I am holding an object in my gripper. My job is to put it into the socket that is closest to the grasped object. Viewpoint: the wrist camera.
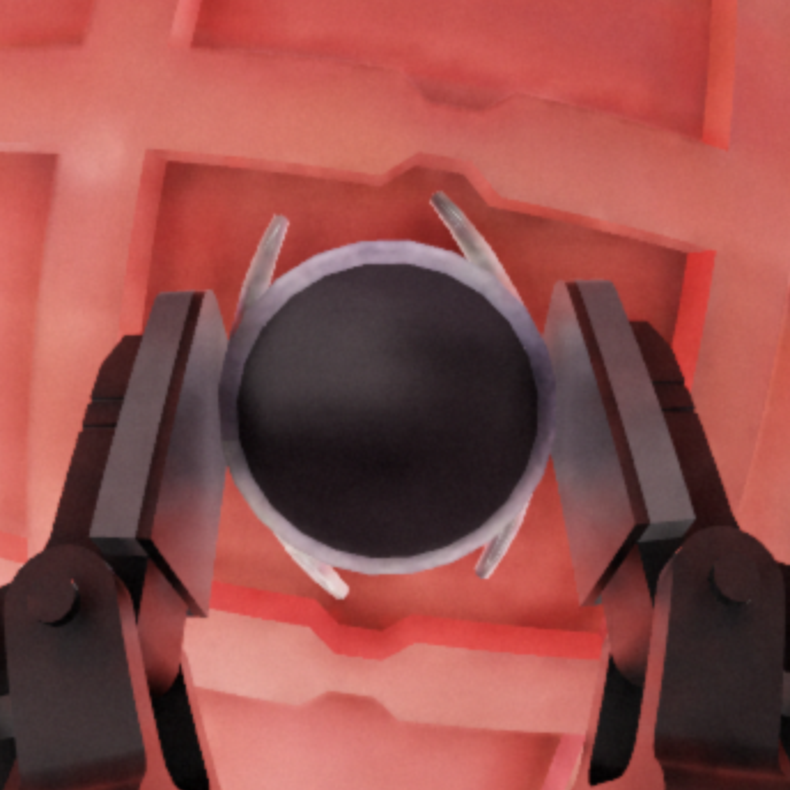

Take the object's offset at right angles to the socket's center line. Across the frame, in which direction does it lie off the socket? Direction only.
left
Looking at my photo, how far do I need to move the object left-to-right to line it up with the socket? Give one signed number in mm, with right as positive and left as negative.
+2 mm
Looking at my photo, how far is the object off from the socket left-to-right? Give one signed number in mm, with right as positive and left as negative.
-2 mm
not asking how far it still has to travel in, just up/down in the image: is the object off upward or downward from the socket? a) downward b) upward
b
